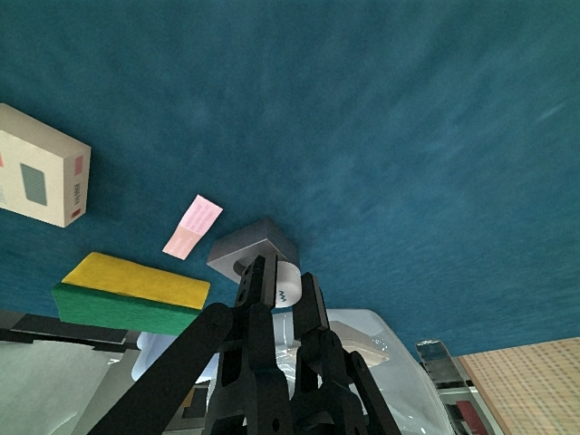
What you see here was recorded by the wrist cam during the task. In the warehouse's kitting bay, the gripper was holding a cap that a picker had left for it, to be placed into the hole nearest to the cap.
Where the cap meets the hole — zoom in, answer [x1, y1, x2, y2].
[200, 220, 350, 370]
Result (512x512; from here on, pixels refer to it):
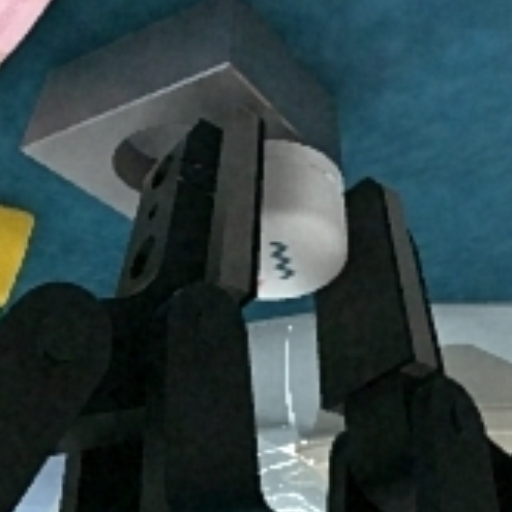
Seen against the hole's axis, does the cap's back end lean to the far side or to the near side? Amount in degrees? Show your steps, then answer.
If it were straight, the cap would be seen about 60° from end-on
It's seen about 53° from end-on
Its back end leans 60 - 53 = 7° to the near side, so its leading end points to the far side
So: 7 deg to the near side
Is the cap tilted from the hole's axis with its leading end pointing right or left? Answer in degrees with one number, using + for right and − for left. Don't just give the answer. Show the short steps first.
Leading end at (272, 188)
10 mm back along its center line: (270, 230)
If it were straight, that would be at (271, 233)
The difference has a component of 1.9 px left
At about 4.96 px/mm, that's 1.9 / 4.96 = 0.4 mm
Its back end leans asin(0.4 / 10) = 2° that way, so its leading end points right
So: 2
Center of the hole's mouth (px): (187, 167)
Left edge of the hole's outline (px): (112, 164)
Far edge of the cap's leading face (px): (265, 230)
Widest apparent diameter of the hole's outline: 149 px
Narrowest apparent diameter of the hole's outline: 80 px
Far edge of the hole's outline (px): (188, 204)
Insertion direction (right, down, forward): [-0.04, -0.66, 0.75]
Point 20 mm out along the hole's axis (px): (175, 258)
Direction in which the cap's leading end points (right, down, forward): [-0.01, -0.56, 0.83]
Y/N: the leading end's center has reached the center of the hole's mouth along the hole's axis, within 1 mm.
No
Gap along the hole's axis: 5.6 mm
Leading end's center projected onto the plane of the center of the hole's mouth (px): (272, 165)
